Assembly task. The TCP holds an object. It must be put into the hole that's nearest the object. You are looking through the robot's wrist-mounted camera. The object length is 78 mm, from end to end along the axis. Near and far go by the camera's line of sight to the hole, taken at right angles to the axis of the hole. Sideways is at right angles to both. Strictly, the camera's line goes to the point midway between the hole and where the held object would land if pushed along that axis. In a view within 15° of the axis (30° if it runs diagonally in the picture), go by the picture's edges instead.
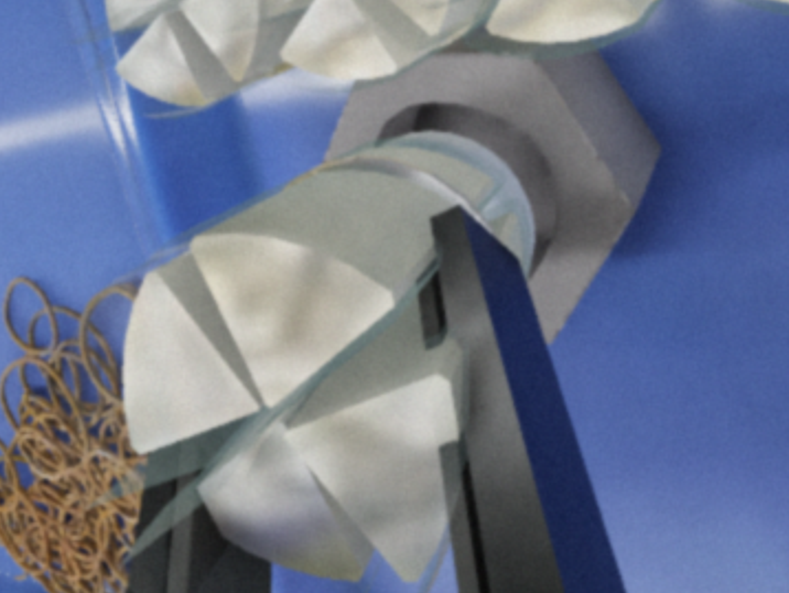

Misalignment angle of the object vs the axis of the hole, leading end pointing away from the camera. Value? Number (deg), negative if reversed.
+10

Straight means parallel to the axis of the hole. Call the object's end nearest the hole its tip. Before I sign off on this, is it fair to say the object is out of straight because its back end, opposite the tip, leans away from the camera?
No

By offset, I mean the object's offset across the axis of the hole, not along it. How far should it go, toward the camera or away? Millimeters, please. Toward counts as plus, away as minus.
-3.9 mm

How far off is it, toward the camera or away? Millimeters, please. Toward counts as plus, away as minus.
+3.9 mm

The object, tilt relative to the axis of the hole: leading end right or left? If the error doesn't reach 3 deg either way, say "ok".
ok

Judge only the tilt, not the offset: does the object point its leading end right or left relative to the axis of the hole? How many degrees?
left, 1 deg

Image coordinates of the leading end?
[437, 224]

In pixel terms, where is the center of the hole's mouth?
[456, 199]

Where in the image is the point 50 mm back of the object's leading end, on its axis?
[339, 340]

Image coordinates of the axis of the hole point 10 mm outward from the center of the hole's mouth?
[438, 217]

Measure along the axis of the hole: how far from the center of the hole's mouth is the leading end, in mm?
18.2 mm

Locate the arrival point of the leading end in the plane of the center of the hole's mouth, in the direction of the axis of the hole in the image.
[470, 190]
